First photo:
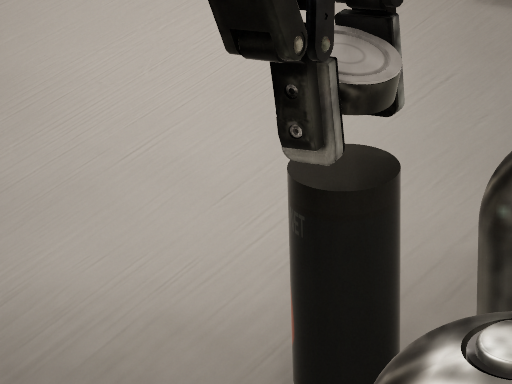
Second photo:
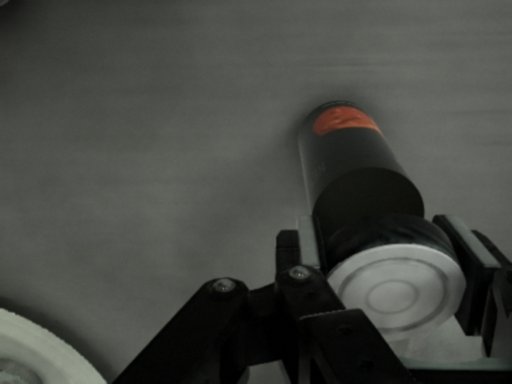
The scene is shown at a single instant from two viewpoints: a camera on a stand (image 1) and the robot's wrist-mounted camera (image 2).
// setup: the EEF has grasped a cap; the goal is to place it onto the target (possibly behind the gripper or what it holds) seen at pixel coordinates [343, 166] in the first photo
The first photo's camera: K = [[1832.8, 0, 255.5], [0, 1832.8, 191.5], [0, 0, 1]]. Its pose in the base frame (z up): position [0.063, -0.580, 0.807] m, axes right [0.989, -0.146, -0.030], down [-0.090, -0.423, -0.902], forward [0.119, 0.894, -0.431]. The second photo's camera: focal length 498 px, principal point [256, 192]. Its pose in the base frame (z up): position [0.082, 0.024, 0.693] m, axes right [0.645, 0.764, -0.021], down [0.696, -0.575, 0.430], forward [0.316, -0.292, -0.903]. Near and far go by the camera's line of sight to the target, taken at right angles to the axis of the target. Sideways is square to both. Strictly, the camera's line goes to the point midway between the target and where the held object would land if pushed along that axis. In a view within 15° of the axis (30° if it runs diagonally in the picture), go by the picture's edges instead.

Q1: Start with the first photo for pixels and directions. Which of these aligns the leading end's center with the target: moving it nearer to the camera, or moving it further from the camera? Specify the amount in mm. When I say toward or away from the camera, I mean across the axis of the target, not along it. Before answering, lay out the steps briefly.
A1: The first photo: leading end at [338, 85], target at [343, 166]
The second photo: leading end at [383, 264], target at [367, 219]
Let g be the gap along the axis, d the offset away from the first photo's camera, and s the offset to the right in the first photo
s ≈ -1.7 mm
In the first photo it looks 28.0 mm out along the axis: 0.91 g + 0.42 d = 28.0
In the second photo it looks -0.3 mm across the axis (right is positive): 0.99 d + 0.11 s = -0.3
Solving: g = 30.8 mm, d = -0.1 mm
Final answer: 0.1 mm further

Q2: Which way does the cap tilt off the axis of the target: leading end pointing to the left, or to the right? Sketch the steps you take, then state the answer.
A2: Leading end at [338, 85]
10 mm back along its center line: [343, 60]
If it were straight, that would be at [337, 58]
The difference has a component of 5.4 px to the right
At about 2.92 px/mm, that's 5.4 / 2.92 = 1.8 mm
Its back end leans asin(1.8 / 10) = 10° that way, so its leading end points to the left
Final answer: Left

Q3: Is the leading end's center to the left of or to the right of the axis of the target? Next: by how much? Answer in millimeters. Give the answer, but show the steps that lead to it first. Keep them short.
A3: Leading end at [338, 85], target at [343, 166]
Gap along the axis ≈ 31.0 mm
Pushed straight on, it lands at [339, 166]
Its miss has a component of 4.8 px to the left
Scale that way ≈ 2.84 px/mm
Offset = 4.8 / 2.84 = 1.7 mm
Final answer: 1.7 mm left

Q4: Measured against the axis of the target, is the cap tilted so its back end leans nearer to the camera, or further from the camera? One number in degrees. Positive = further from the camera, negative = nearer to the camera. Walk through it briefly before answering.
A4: Leading end at [338, 85]
10 mm back along its center line: [343, 60]
If it were straight, that would be at [337, 58]
The difference has a component of 1.1 px nearer to the camera
At about 1.07 px/mm, that's 1.1 / 1.07 = 1.0 mm
Its back end leans asin(1.0 / 10) = 6° that way, so its leading end points further from the camera
Final answer: -6

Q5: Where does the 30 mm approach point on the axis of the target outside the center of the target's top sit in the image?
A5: [342, 87]

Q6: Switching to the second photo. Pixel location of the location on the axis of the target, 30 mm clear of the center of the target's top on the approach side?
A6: [385, 266]

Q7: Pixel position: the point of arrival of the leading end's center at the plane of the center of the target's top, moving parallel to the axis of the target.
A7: [365, 215]

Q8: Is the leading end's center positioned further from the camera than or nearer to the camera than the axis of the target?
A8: Nearer
